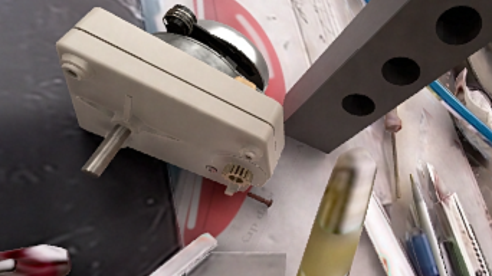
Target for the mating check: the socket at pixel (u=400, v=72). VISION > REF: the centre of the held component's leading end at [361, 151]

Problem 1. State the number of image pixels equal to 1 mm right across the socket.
2.4
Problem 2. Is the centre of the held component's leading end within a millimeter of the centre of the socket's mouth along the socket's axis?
No
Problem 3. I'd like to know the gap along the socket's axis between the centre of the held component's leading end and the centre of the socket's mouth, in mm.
43.9 mm
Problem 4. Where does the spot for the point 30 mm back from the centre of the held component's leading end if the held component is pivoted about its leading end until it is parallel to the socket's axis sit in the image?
[350, 237]
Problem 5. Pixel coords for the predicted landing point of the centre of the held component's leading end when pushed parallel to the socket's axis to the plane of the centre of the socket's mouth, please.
[372, 57]
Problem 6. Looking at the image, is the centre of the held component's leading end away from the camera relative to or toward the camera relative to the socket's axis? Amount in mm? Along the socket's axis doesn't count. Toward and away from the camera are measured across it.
Toward, 6.4 mm
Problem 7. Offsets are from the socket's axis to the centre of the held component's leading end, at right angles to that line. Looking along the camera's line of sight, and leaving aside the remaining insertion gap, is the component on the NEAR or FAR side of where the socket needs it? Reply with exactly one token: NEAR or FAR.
NEAR
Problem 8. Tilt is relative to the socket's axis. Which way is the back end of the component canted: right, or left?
It's canted left.
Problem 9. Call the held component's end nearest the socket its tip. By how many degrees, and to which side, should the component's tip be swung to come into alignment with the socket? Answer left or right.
9 degrees, left
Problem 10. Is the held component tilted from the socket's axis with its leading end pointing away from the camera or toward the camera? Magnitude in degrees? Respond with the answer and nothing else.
Toward, 1°
